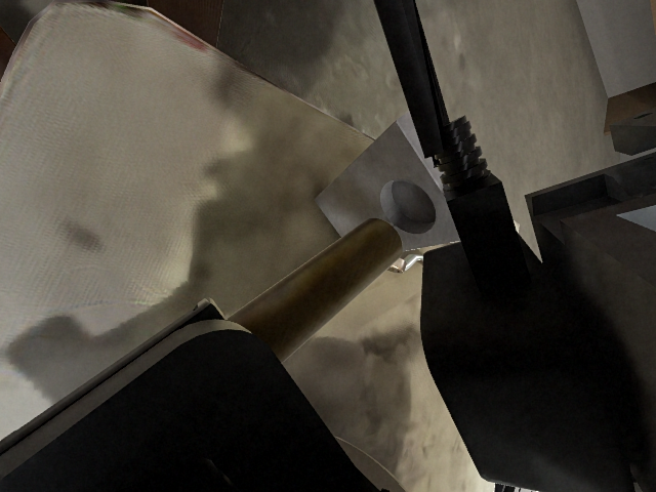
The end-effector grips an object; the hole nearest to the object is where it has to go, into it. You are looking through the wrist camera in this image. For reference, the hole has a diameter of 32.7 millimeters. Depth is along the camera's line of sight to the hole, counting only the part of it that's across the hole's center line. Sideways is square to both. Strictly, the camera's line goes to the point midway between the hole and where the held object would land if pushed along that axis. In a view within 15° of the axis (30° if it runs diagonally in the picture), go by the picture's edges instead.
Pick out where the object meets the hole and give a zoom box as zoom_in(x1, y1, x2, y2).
zoom_in(160, 110, 460, 410)
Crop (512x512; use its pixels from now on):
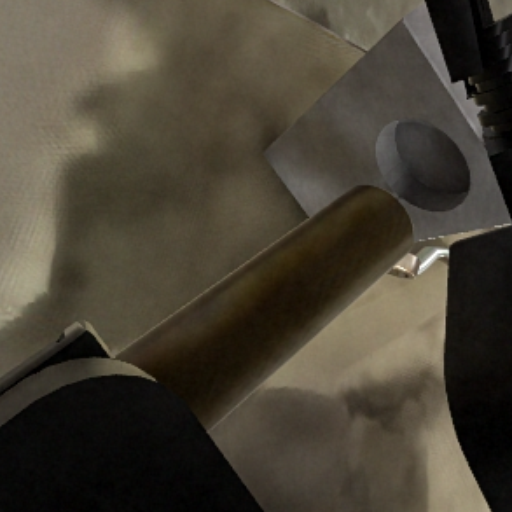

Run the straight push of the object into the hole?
No. Swing the object's rear end 4.0 deg toward the bottom of the picture and 4.9 deg to the far side, pivoting on its leading end. Move the object 4 mm toward the top of the picture and 18 mm to the near side. Then push it straight in.

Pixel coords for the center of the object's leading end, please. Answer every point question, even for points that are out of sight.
(381, 218)

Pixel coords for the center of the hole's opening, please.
(419, 168)

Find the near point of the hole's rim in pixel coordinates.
(450, 137)

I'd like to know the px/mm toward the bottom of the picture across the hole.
3.3

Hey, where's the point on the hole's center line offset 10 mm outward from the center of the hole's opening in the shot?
(399, 185)

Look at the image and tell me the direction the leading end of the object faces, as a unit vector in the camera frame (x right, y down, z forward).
[0.73, -0.51, 0.46]

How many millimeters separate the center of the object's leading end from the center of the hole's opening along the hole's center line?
10 mm

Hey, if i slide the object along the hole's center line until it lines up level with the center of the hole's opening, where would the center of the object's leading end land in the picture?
(400, 201)
